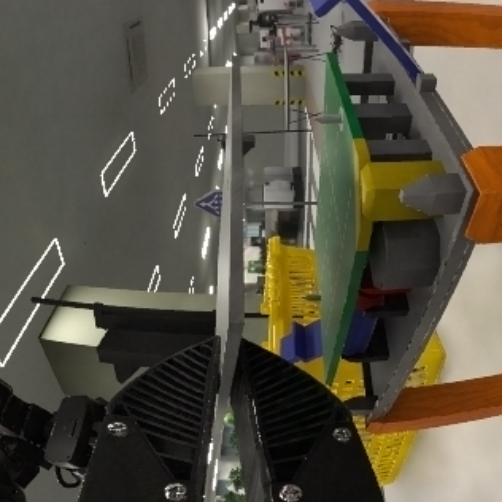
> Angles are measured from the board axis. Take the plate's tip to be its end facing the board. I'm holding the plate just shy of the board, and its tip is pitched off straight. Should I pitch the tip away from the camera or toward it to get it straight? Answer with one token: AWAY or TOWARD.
TOWARD

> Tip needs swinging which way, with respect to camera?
Toward the camera.

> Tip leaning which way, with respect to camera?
Away from the camera.

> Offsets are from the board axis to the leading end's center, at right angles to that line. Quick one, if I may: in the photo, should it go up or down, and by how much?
Up, 19.3 mm

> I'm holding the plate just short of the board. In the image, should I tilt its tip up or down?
Up
